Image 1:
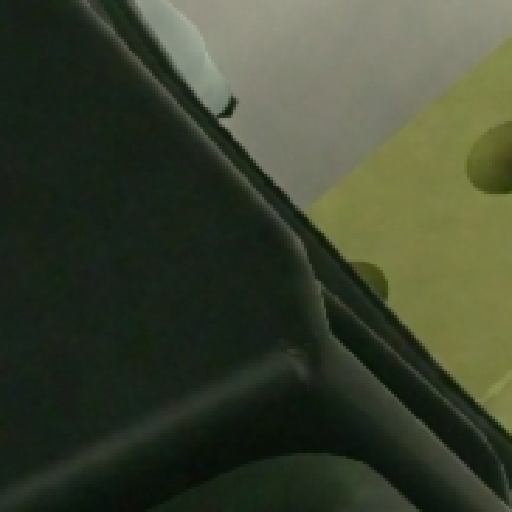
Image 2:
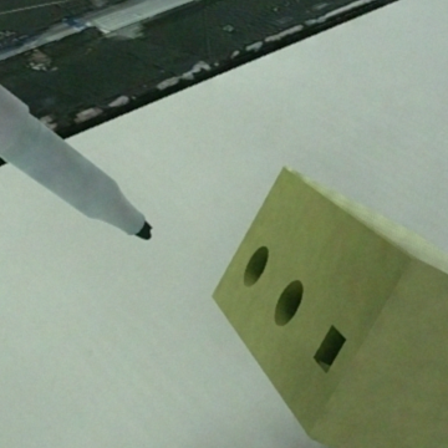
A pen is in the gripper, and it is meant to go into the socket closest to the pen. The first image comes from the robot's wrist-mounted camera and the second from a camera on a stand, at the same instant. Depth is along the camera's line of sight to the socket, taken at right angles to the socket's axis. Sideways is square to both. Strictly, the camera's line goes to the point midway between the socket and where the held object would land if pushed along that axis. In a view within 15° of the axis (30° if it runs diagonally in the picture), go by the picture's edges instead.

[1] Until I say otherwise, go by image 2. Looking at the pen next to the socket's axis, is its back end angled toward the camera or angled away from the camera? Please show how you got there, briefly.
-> If it were straight, the pen would be seen about 73° from end-on
It's seen about 59° from end-on
Its back end leans 73 - 59 = 14° toward the camera, so its leading end points away from the camera
Answer: Toward

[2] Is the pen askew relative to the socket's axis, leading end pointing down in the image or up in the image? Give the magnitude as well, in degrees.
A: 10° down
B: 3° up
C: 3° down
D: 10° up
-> A

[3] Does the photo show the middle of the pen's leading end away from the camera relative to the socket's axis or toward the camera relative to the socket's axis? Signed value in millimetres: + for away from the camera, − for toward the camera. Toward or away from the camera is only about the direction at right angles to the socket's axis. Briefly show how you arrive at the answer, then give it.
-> Image 2: leading end at (151, 236), socket at (288, 303)
Image 1: leading end at (228, 112), socket at (343, 300)
Let g be the gap along the axis, d the offset away from image 2's camera, and s the offset downward in image 2
s ≈ -0.3 mm
In image 2 it looks 26.6 mm out along the axis: 0.9 g + 0.43 d = 26.6
In image 1 it looks 0.7 mm across the axis (right is positive): 0.94 d - 0.34 s = 0.7
Solving: g = 29.3 mm, d = 0.6 mm
Answer: 0.6

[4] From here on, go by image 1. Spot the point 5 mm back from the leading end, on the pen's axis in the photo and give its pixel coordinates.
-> (202, 91)

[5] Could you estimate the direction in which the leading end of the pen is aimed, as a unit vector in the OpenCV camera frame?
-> [0.30, 0.35, 0.89]

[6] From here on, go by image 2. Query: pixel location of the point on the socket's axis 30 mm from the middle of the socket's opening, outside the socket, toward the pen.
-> (148, 236)

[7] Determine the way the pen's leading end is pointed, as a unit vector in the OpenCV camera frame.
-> [0.69, 0.53, 0.50]

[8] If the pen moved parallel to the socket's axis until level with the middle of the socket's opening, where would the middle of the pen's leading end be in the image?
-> (287, 300)

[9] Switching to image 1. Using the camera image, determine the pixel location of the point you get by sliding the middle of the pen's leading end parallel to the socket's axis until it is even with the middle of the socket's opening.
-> (350, 296)
